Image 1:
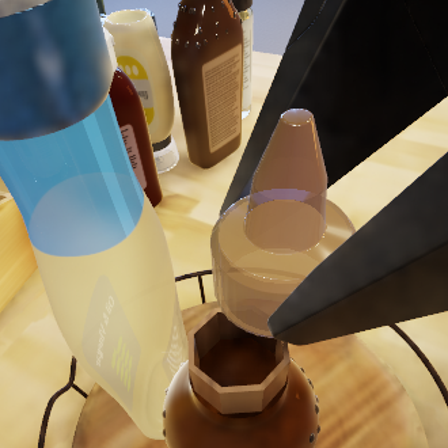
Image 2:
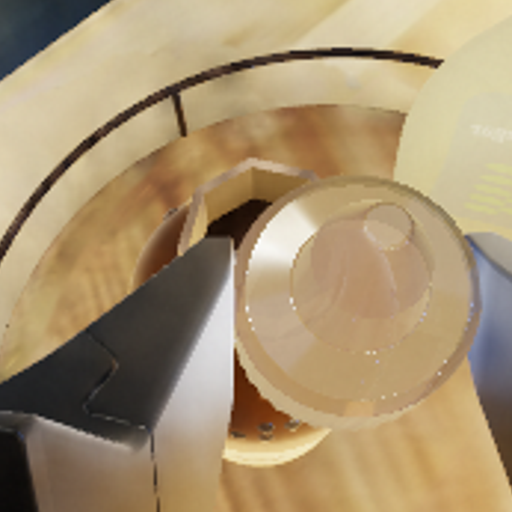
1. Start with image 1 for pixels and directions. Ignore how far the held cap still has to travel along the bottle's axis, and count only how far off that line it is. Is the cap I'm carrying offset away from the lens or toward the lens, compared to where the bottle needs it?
It's offset away from the lens.
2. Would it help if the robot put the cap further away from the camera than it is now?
No
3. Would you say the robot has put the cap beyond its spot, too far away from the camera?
Yes
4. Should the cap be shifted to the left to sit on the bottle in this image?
Yes
